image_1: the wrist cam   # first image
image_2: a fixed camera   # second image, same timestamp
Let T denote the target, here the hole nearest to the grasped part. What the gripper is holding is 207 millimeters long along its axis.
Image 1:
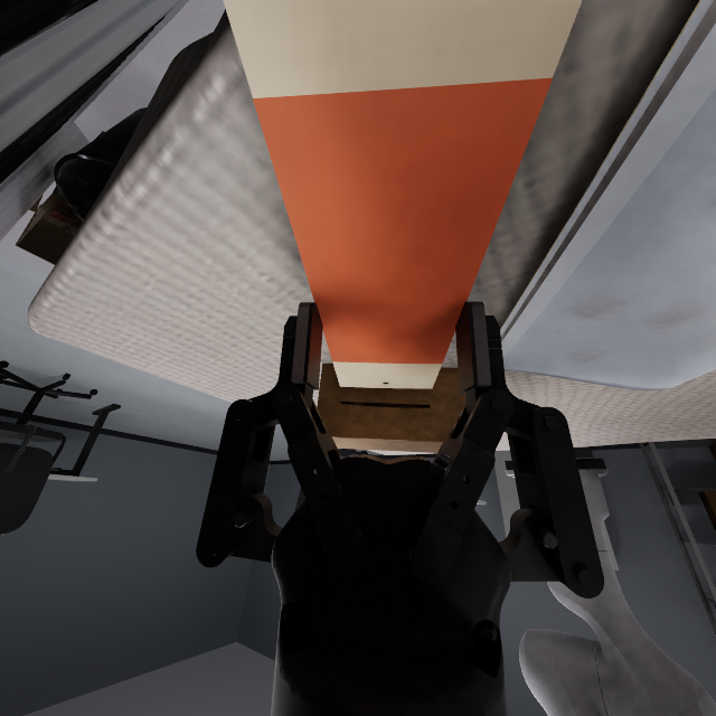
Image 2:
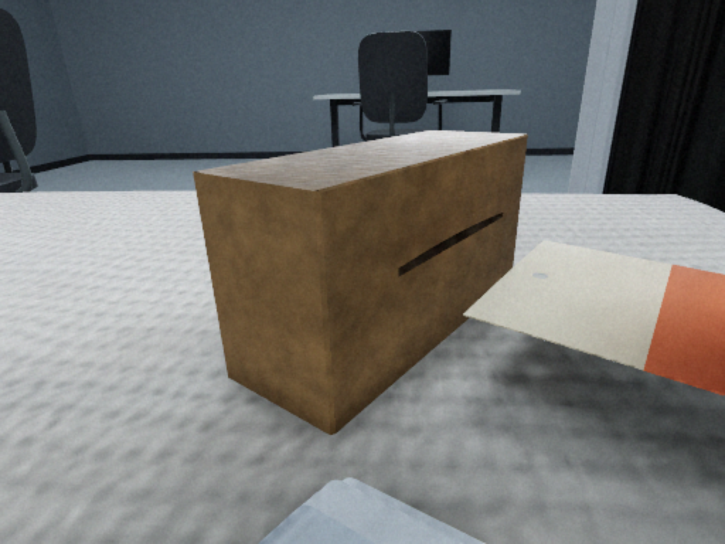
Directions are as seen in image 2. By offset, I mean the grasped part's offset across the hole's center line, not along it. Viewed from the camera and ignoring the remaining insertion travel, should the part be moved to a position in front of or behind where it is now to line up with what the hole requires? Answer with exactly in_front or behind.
in_front
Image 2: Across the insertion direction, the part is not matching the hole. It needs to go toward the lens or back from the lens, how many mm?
Toward the lens, 3.1 mm.
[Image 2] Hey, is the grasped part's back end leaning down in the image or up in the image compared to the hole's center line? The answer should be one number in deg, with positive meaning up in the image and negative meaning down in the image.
-1
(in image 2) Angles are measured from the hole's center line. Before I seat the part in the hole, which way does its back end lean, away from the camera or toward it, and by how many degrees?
Away from the camera, by 2 degrees.
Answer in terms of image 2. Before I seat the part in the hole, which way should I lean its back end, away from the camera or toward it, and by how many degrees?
Toward the camera, by 2 degrees.
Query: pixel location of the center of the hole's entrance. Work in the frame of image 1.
(384, 405)
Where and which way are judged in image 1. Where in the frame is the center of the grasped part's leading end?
(385, 387)
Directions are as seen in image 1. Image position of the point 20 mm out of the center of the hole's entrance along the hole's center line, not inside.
(385, 396)
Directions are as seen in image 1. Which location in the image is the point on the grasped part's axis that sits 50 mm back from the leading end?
(386, 352)
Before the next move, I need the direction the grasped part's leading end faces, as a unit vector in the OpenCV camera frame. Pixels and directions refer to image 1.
[0.07, 0.50, 0.86]
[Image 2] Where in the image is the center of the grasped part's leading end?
(511, 270)
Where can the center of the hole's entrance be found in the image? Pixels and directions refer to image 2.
(460, 236)
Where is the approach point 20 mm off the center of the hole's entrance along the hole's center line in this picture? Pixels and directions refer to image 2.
(522, 248)
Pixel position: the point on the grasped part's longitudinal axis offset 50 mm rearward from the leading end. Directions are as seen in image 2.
(713, 319)
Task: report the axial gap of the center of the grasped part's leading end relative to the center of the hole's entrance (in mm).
17.3 mm
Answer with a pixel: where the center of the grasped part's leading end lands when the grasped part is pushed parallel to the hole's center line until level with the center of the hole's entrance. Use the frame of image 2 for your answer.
(459, 258)
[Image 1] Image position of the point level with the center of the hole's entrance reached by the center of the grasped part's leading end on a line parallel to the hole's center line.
(384, 395)
